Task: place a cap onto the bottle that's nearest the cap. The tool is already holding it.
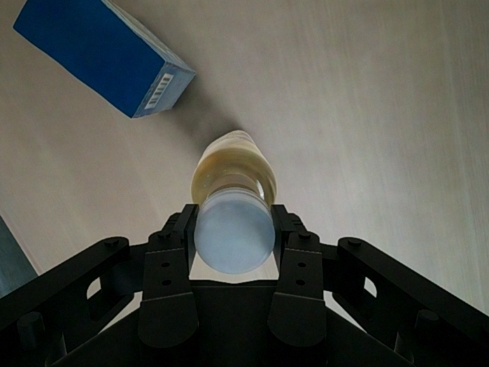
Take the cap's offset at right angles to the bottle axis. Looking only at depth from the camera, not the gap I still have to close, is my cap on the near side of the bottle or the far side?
It's on the far side.

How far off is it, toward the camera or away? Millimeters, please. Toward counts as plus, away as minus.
-2.3 mm

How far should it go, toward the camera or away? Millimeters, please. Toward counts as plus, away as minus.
+2.3 mm
